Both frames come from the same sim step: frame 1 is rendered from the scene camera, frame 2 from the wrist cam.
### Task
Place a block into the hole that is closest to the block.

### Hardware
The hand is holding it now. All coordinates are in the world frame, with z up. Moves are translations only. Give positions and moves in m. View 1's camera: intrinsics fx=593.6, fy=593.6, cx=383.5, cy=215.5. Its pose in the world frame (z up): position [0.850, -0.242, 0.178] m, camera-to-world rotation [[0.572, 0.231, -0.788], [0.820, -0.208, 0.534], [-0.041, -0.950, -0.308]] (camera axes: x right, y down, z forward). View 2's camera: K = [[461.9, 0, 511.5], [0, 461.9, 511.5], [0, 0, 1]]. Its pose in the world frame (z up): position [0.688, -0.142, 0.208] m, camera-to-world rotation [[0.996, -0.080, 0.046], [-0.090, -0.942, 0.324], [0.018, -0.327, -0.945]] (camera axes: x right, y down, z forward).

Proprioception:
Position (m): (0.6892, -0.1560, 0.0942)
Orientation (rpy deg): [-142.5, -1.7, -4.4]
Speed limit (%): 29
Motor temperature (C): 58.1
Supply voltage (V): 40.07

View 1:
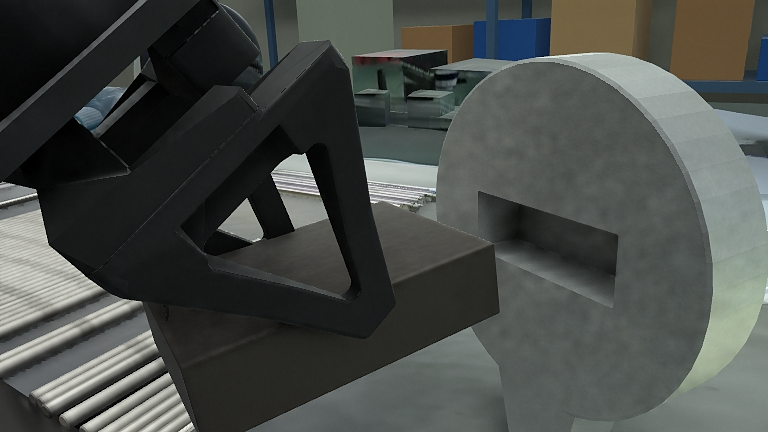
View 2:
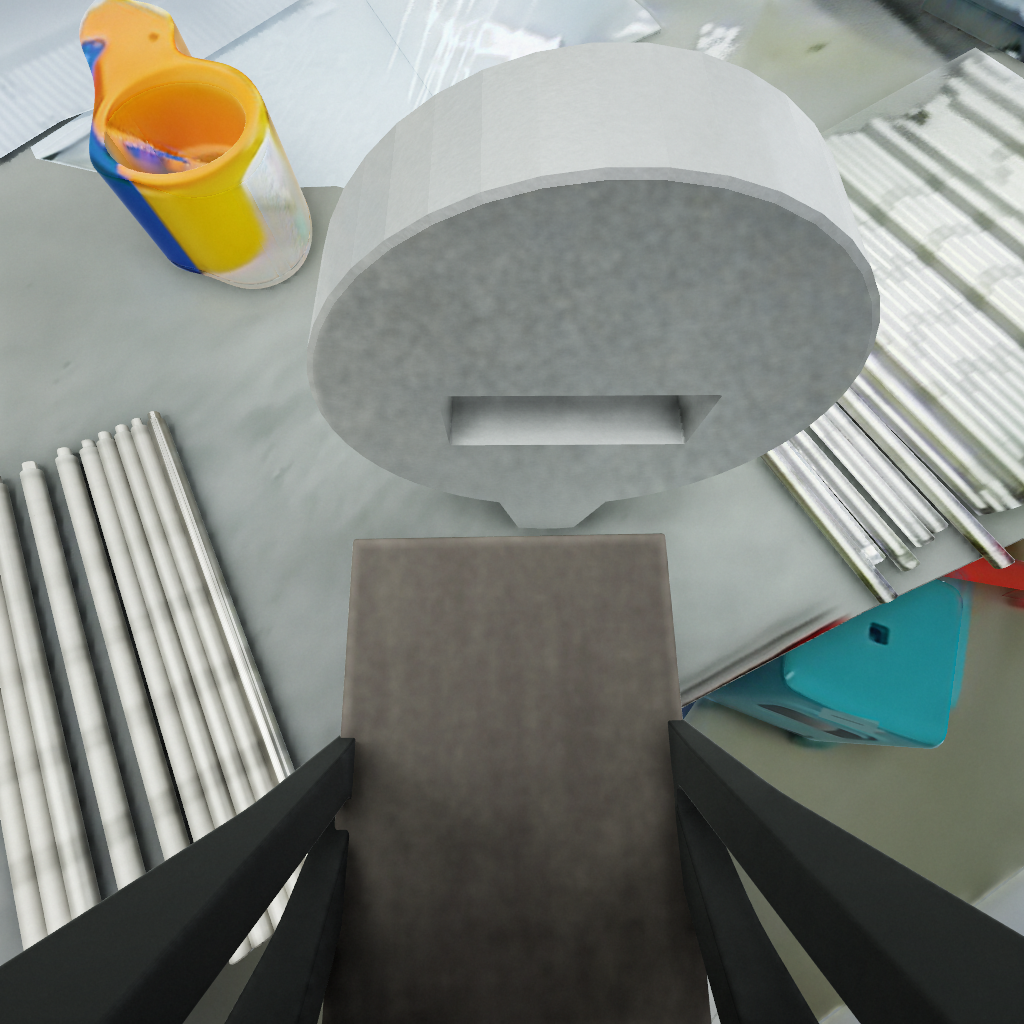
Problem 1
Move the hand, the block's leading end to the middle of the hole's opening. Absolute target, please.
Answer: (0.7093, -0.1238, 0.0947)
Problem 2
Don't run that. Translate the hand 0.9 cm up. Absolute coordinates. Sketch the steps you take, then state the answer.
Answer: Now at (0.6892, -0.1560, 0.0942)
Move by (0.0000, 0.0000, 0.0090)
x: 0.6892 + 0.0000 = 0.6892
y: -0.1560 + 0.0000 = -0.1560
z: 0.0942 + 0.0090 = 0.1032
Answer: (0.6892, -0.1560, 0.1032)
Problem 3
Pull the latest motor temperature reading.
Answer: 58.1 C
